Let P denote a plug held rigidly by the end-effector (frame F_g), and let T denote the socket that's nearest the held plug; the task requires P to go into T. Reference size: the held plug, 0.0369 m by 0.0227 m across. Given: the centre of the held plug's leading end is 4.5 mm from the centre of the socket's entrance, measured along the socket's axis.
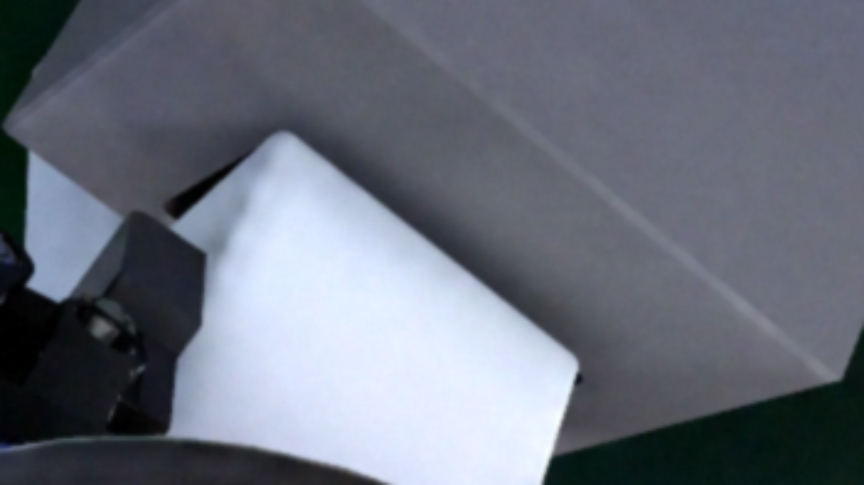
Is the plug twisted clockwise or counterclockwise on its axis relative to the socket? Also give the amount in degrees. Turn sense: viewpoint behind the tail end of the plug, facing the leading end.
Counterclockwise, 2 degrees

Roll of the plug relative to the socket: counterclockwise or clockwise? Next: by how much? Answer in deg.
Counterclockwise, 2 degrees

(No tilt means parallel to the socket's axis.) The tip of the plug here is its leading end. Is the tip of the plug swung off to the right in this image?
No.

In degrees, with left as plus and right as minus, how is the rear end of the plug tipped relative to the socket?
-4°

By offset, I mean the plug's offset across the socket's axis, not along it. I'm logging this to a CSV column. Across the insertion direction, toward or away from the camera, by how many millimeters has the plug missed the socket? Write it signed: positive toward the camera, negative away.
7.8

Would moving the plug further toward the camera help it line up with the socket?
No

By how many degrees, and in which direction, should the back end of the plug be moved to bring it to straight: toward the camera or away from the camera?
16°, away from the camera

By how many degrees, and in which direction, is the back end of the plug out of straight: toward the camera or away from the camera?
16°, toward the camera
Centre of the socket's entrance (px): [370, 292]
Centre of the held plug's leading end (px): [369, 297]
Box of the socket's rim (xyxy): [157, 137, 589, 423]
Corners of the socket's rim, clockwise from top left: [157, 206], [274, 137], [589, 380], [451, 423]
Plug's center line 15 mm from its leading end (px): [322, 409]
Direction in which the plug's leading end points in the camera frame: [0.27, -0.73, 0.63]
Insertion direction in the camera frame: [0.40, -0.82, 0.40]
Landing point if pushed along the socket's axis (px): [388, 260]
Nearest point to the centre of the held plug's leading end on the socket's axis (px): [351, 328]
